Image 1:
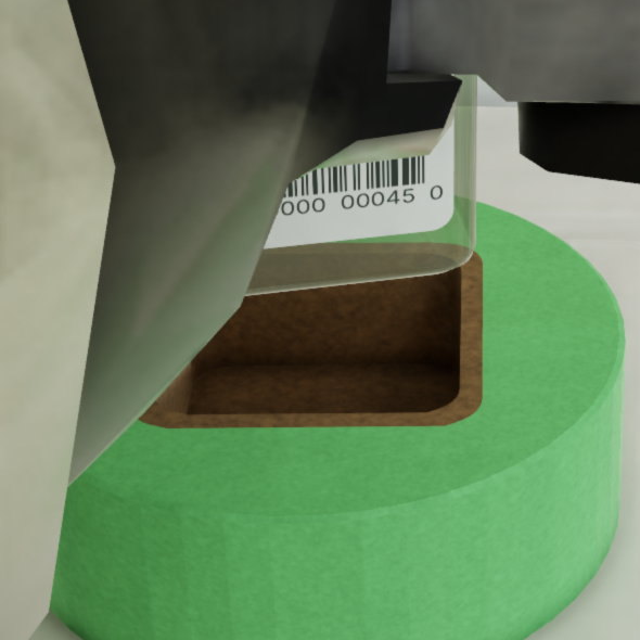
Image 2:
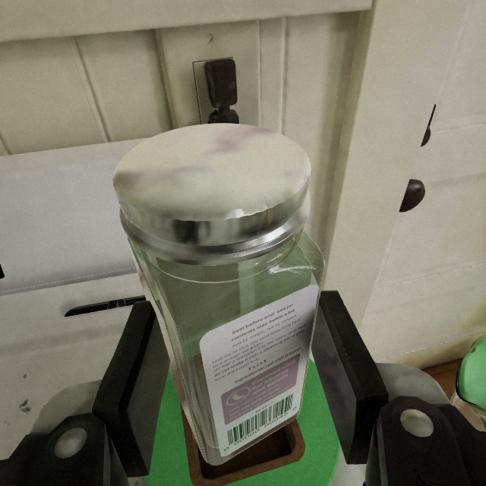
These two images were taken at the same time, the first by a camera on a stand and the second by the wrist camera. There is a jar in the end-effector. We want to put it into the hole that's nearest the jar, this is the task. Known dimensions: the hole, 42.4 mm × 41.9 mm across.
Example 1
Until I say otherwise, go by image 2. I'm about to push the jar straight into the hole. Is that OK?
No. Turn the jar 14° clockwise, as seen from its upper end. Then push it straight in.
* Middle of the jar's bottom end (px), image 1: (306, 221)
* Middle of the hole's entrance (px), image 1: (314, 328)
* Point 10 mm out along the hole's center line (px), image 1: (311, 269)
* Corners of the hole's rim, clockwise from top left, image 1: (186, 254), (462, 252), (459, 412), (149, 414)
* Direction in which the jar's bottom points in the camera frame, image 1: [-0.02, 0.87, 0.50]
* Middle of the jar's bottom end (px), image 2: (234, 396)
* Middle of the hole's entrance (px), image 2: (237, 414)
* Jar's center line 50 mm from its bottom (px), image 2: (227, 320)
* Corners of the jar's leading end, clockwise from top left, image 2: (171, 378), (252, 338), (304, 415), (210, 472)
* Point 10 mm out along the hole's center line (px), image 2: (236, 404)
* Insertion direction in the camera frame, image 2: [0.04, 0.74, 0.67]
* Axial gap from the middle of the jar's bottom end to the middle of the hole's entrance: 17.7 mm
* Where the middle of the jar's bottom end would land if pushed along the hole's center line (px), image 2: (236, 414)
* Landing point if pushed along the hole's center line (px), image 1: (312, 328)

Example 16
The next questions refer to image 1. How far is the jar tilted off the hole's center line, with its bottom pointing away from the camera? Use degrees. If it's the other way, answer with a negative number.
-1

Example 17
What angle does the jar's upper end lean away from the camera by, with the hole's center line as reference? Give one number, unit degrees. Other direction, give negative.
1
